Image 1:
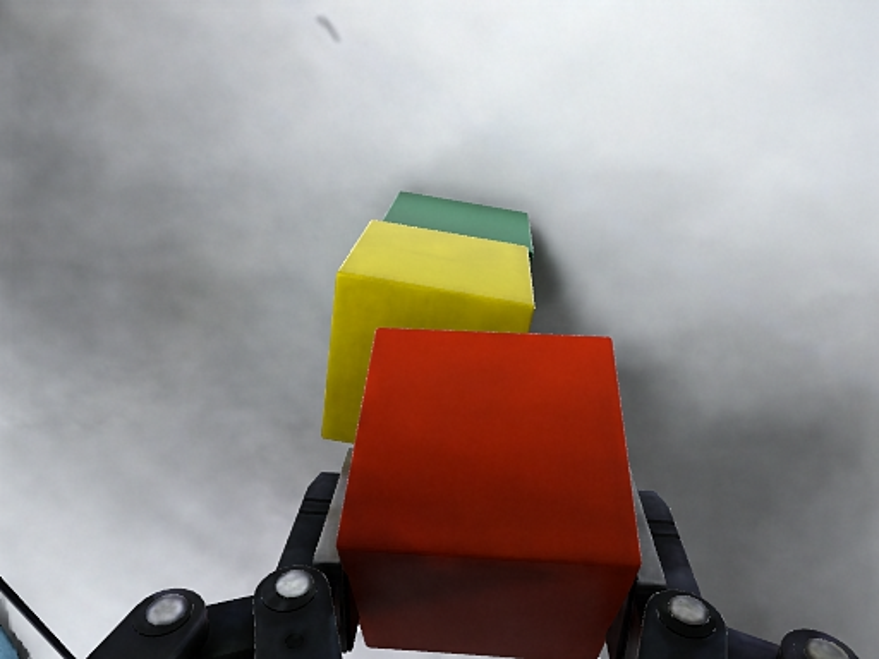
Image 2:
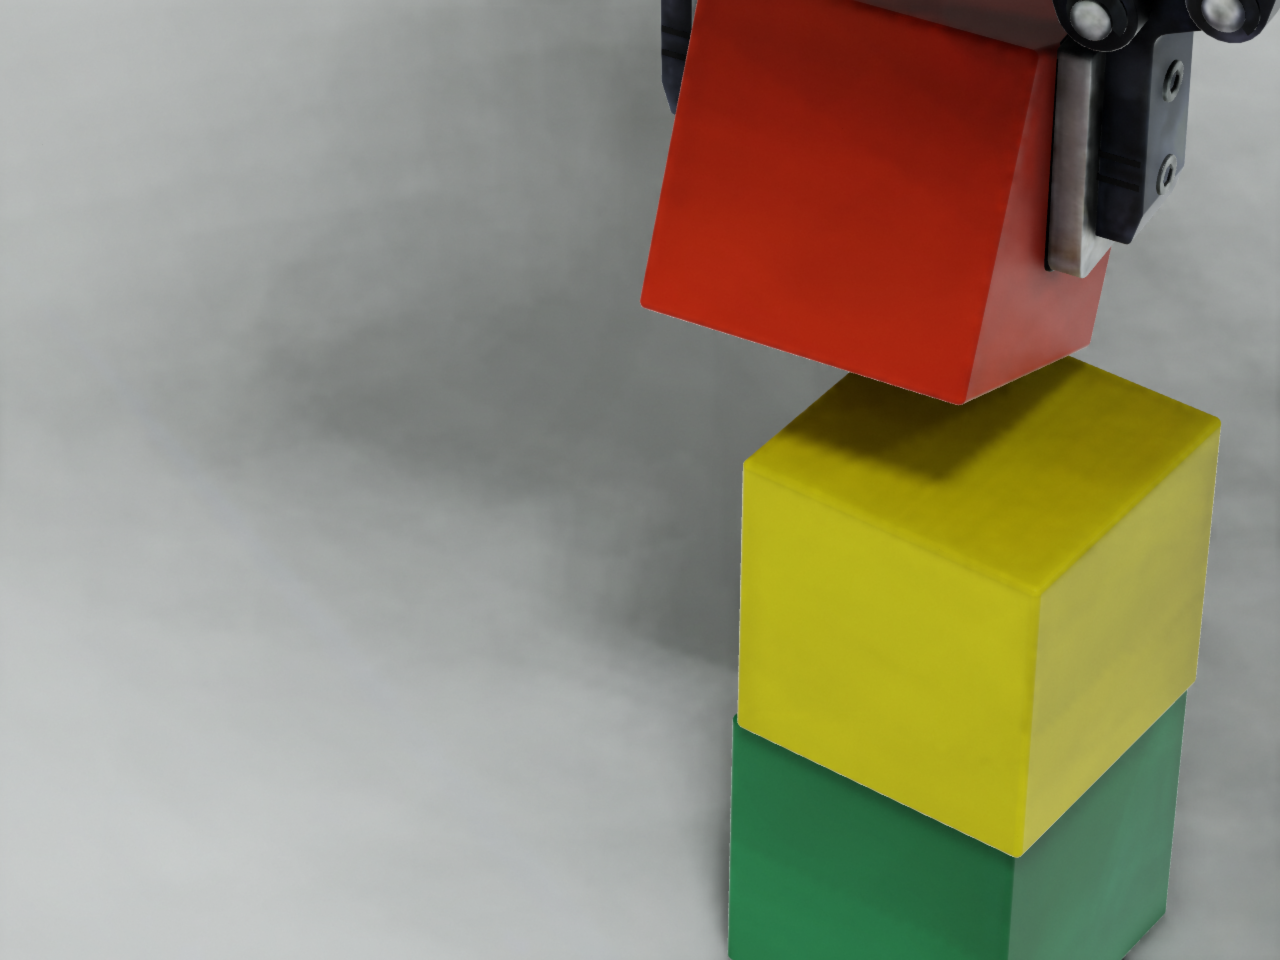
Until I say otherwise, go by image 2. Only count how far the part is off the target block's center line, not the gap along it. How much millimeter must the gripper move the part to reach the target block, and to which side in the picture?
17.0 mm to the right
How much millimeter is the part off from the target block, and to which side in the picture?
17.0 mm to the left
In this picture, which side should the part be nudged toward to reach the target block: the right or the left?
It should be nudged toward the right.
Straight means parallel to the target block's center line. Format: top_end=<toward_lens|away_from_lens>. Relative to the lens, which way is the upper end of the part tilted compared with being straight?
top_end=away_from_lens
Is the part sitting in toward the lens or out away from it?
out
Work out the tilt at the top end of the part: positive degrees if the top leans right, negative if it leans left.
+9°
